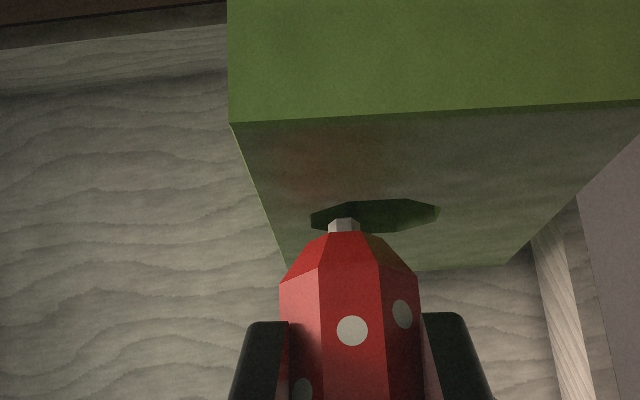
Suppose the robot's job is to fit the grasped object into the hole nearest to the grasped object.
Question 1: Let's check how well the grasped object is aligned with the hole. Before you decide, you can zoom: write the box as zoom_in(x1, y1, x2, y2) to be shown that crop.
zoom_in(120, 10, 510, 400)
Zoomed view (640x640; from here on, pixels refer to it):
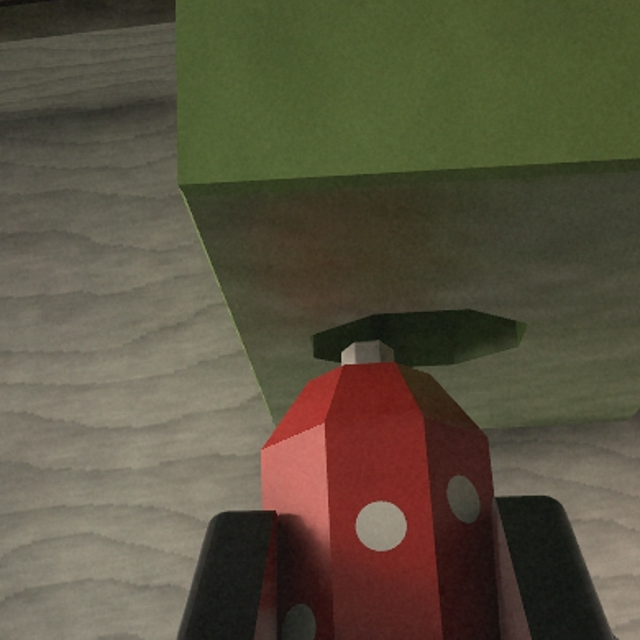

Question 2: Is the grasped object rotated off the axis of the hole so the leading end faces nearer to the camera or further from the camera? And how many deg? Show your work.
If it were straight, the grasped object would be seen about 75° from end-on
It's seen about 66° from end-on
Its rear end leans 75 - 66 = 9° nearer to the camera, so its leading end points further from the camera
Answer: 9 deg further

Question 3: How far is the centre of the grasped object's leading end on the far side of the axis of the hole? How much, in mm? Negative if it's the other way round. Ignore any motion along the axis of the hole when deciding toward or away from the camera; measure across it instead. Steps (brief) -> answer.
Leading end at (367, 349), hole at (417, 341)
Gap along the axis ≈ 1.4 mm
Pushed straight in, it lands at (366, 336)
Its miss has a component of 8.2 px nearer to the camera
Scale that way ≈ 2.46 px/mm
Offset = 8.2 / 2.46 = 3.3 mm
Answer: -3.3

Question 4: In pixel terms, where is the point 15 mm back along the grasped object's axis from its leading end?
(376, 487)

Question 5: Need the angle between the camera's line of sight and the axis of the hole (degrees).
75

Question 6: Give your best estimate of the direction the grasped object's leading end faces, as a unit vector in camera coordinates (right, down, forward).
[-0.05, -0.90, 0.44]

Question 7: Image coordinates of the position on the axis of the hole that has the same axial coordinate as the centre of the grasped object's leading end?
(418, 354)

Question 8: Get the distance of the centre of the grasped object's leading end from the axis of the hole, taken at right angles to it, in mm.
6.3
